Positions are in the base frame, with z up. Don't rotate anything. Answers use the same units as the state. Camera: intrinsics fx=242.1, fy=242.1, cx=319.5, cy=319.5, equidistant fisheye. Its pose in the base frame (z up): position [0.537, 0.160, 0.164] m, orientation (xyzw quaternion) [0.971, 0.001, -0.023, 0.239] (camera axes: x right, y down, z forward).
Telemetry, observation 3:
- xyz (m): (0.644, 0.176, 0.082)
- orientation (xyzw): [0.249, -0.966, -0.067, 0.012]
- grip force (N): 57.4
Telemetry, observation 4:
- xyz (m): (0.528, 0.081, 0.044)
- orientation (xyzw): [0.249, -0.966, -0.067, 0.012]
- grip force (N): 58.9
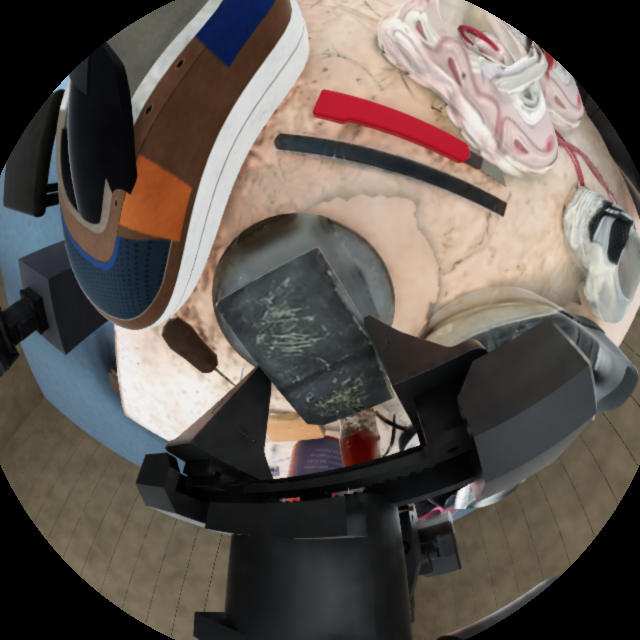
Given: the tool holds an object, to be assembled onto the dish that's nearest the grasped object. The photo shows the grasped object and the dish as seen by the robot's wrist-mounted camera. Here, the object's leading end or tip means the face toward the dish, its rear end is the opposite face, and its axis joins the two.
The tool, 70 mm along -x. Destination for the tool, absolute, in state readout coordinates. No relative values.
(0.458, 0.081, 0.044)
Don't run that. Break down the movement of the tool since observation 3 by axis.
(-0.116, -0.095, -0.038)
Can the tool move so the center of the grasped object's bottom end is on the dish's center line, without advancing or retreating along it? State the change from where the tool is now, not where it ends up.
(-0.012, 0.008, 0.000)
